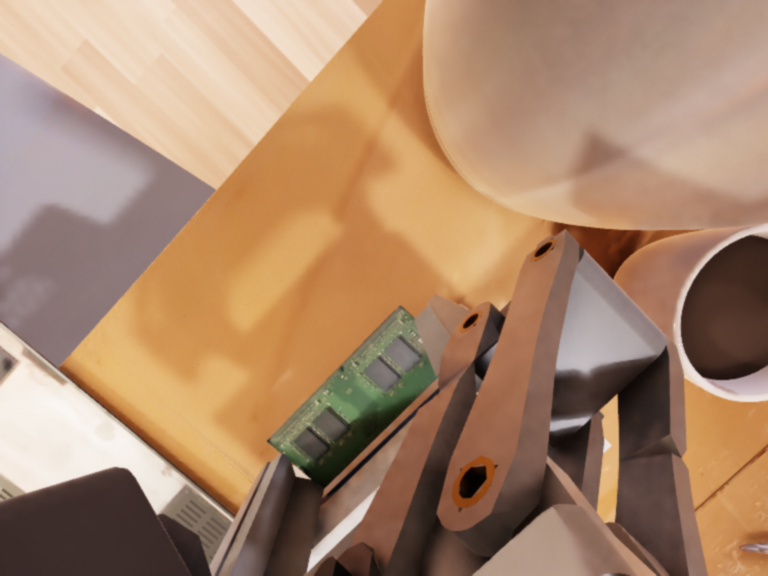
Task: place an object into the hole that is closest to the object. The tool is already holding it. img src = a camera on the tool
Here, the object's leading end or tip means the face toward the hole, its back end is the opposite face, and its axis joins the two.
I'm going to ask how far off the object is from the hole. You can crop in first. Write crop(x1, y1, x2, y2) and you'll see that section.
crop(250, 310, 510, 570)
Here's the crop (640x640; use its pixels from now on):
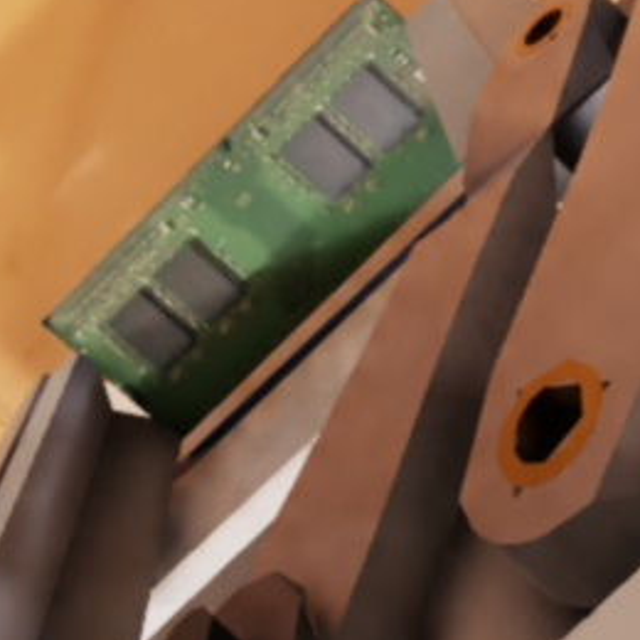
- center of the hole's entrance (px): (359, 299)
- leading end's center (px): (341, 284)
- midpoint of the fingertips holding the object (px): (291, 210)
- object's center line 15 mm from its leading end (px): (269, 218)
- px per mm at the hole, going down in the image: 7.0
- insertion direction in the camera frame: [0.71, 0.70, 0.12]
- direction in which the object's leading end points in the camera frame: [0.72, 0.69, 0.12]
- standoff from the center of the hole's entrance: 2.8 mm
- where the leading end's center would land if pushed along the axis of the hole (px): (354, 296)
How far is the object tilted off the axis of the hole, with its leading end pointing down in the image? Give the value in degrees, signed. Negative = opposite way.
-1
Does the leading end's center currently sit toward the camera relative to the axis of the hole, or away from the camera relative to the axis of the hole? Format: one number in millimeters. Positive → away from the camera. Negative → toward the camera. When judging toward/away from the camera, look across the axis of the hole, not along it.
2.4
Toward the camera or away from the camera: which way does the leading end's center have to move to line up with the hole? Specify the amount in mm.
2.4 mm toward
